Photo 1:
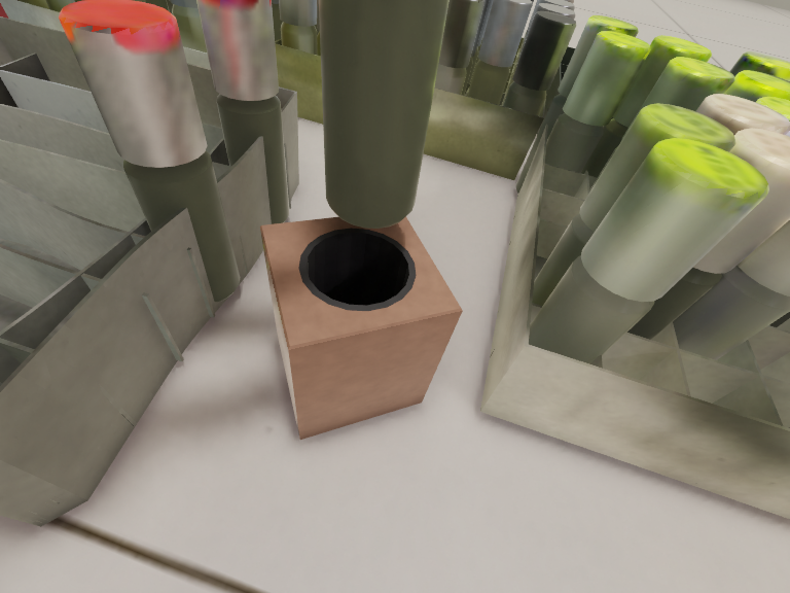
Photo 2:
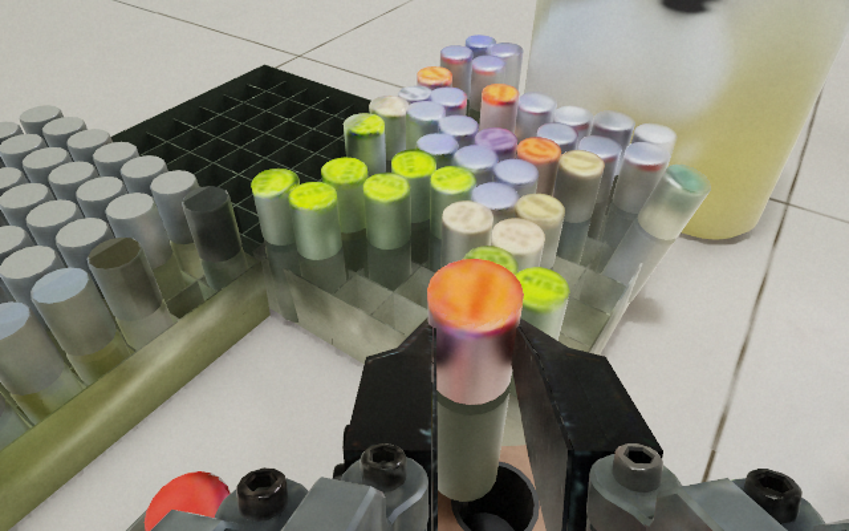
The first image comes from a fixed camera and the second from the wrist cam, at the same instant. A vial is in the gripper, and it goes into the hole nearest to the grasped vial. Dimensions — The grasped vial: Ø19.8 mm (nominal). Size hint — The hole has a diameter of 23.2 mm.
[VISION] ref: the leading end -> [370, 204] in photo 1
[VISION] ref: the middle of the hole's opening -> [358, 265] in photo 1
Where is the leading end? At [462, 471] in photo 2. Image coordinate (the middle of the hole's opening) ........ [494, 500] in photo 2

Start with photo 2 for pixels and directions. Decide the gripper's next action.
Swing the vial's upper end 2° farther from the camera, pivoting on its leading end. Shift the vial 10.6 mm right and 2.2 mm closer to the camera. Then push it straight in.
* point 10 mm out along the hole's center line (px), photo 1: [362, 231]
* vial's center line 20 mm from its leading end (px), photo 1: [376, 115]
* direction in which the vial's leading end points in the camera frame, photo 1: [-0.10, 0.66, 0.74]
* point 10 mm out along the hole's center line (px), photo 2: [498, 484]
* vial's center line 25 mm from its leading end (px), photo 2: [466, 426]
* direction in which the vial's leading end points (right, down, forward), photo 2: [0.01, 0.72, 0.69]
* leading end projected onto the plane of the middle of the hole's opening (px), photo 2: [461, 486]
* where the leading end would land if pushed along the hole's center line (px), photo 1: [367, 235]

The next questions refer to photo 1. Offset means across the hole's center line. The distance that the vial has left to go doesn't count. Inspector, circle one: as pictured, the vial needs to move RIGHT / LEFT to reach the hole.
Left
